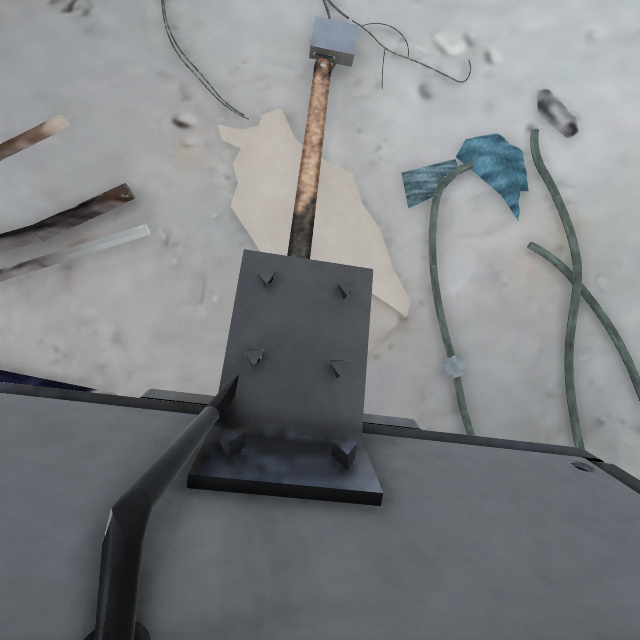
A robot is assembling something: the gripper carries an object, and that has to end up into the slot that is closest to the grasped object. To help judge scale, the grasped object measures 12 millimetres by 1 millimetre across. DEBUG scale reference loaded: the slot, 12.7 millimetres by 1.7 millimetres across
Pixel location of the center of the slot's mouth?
(324, 55)
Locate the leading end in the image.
(323, 59)
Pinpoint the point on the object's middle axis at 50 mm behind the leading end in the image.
(317, 107)
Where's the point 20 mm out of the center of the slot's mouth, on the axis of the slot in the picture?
(321, 77)
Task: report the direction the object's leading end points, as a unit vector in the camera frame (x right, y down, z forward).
[0.08, -0.90, 0.43]
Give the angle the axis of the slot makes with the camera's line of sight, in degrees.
38°
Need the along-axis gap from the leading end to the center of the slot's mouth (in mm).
1.3 mm
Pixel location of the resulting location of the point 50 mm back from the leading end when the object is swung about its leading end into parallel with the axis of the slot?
(315, 115)
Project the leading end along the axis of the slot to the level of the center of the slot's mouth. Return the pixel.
(324, 58)
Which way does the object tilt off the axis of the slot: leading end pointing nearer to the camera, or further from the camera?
further
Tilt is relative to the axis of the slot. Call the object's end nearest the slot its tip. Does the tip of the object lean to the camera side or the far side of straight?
It leans to the far side, by 7°.
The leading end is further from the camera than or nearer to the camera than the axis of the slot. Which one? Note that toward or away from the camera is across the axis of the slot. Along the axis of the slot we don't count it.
further
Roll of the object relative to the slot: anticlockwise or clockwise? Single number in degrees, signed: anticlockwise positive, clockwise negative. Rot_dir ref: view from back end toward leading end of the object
-2
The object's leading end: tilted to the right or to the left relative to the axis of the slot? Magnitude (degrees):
left, 1°
